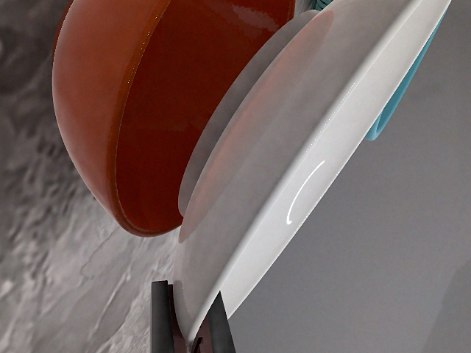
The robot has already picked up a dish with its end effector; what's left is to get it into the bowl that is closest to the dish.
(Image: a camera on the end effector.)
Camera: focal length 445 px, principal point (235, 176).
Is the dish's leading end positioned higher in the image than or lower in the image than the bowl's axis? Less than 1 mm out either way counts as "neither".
Lower
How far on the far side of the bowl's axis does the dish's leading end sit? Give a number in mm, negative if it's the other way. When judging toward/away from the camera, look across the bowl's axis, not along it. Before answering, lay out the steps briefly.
Leading end at (255, 122), bowl at (221, 96)
Gap along the axis ≈ 13.3 mm
Pushed straight in, it lands at (225, 107)
Its miss has a component of 8.1 px farther from the camera
Scale that way ≈ 1.04 px/mm
Offset = 8.1 / 1.04 = 7.8 mm
=> 7.8
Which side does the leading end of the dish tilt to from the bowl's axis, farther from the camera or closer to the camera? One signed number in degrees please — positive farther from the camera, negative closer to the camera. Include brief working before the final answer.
If it were straight, the dish would be seen about 72° from end-on
It's seen about 75° from end-on
Its rear end leans 75 - 72 = 3° farther from the camera, so its leading end points closer to the camera
=> -3
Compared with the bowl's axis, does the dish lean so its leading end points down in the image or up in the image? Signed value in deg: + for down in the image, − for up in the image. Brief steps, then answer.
Leading end at (255, 122)
30 mm back along its center line: (323, 167)
If it were straight, that would be at (330, 156)
The difference has a component of 12.7 px down in the image
At about 2.87 px/mm, that's 12.7 / 2.87 = 4.4 mm
Its rear end leans asin(4.4 / 30) = 8° that way, so its leading end points up in the image
=> -8
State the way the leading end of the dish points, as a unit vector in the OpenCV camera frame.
[-0.79, -0.57, 0.23]
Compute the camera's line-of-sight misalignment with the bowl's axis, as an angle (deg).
67°
